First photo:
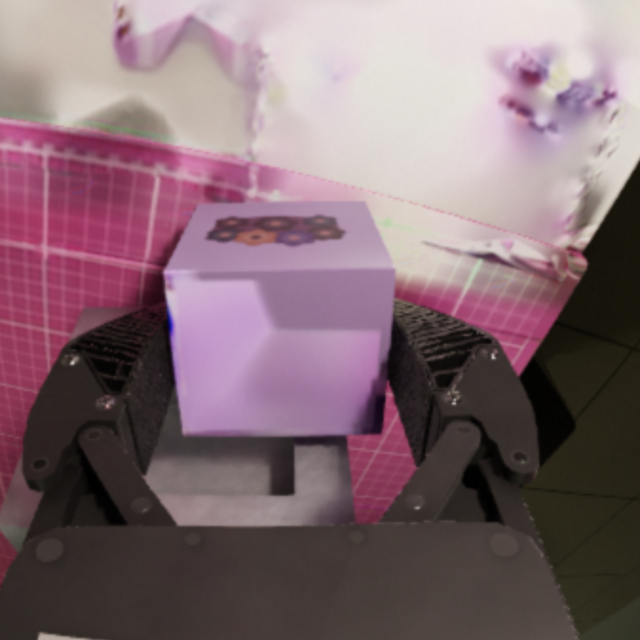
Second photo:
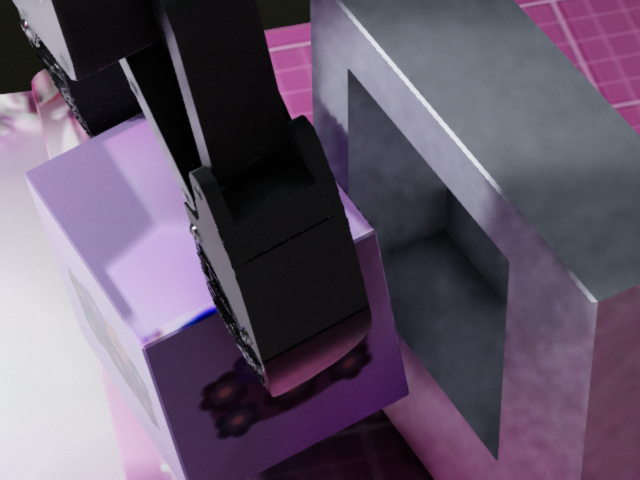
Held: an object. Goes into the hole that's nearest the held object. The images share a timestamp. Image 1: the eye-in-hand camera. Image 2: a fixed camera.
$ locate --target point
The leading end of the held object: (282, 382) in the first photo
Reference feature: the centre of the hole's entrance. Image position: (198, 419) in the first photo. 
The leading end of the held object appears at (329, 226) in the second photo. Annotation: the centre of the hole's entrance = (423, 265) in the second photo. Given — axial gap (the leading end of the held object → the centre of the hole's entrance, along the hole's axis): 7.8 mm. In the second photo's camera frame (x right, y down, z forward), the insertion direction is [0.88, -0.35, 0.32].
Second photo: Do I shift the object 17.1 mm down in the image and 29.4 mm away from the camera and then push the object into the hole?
Not yet. That move goes the wrong way. Swing the object's rear end 6° up in the image and 6° toward the camera, pivoting on its leading end. Shift the object 17.1 mm down in the image and 29.4 mm toward the camera. Then push it straight in.
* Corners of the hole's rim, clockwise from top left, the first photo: (126, 358), (292, 357), (295, 495), (87, 490)
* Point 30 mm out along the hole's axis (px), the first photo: (187, 359)
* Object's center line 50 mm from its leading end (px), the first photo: (279, 259)
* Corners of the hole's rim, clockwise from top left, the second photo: (347, 66), (509, 261), (497, 462), (349, 268)
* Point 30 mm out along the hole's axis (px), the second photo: (310, 312)
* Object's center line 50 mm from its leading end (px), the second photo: (150, 321)
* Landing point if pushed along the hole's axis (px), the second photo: (356, 215)
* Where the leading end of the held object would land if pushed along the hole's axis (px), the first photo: (282, 396)
